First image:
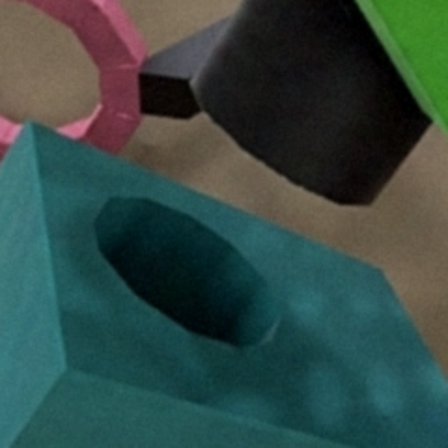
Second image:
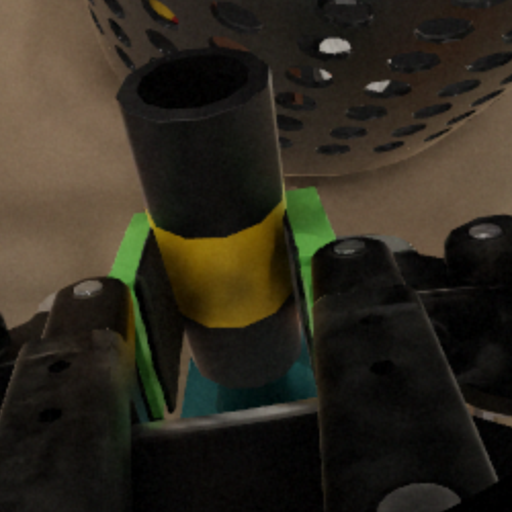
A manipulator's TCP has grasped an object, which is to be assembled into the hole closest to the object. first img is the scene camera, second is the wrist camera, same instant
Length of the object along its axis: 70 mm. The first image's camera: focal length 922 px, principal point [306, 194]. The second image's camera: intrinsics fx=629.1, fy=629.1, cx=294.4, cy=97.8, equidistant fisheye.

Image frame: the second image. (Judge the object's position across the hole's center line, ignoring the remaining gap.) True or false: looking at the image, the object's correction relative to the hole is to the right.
True

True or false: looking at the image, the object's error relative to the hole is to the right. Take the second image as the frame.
False

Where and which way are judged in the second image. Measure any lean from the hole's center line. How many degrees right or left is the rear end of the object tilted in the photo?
2° left.

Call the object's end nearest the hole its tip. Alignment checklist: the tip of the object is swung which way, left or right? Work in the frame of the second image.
right

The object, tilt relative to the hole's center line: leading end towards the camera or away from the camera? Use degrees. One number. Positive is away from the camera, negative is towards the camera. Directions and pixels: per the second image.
0

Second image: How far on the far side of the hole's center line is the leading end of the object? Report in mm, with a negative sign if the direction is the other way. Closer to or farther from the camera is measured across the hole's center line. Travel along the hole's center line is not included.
3

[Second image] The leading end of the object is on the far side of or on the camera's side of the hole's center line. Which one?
far side
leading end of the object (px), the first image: [283, 139]
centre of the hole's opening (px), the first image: [189, 267]
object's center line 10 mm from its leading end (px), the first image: [329, 73]
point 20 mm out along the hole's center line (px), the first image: [280, 143]
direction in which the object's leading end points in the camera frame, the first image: [-0.56, 0.77, 0.30]
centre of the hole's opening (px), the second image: [268, 396]
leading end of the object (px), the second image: [246, 343]
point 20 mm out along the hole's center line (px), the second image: [260, 349]
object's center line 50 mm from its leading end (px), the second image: [210, 175]
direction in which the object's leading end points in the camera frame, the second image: [0.08, 0.87, 0.49]
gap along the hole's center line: 19 mm
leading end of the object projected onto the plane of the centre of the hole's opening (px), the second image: [254, 389]
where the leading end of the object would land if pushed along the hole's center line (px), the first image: [199, 255]

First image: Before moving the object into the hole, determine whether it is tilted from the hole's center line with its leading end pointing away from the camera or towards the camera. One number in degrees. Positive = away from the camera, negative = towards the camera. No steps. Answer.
-1
